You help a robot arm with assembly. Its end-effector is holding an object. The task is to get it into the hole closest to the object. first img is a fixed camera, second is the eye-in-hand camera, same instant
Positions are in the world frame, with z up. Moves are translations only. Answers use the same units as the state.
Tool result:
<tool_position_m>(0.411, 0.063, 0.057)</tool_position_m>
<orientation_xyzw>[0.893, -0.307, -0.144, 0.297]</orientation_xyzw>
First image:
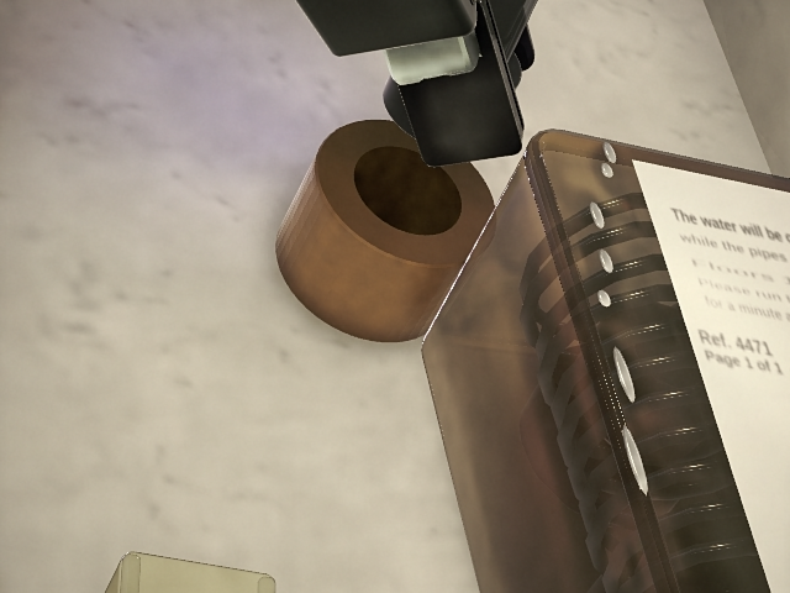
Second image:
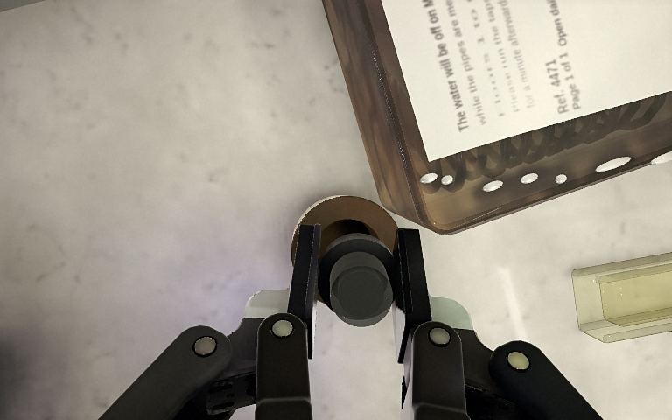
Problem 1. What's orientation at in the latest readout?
[0.893, -0.307, -0.144, 0.297]
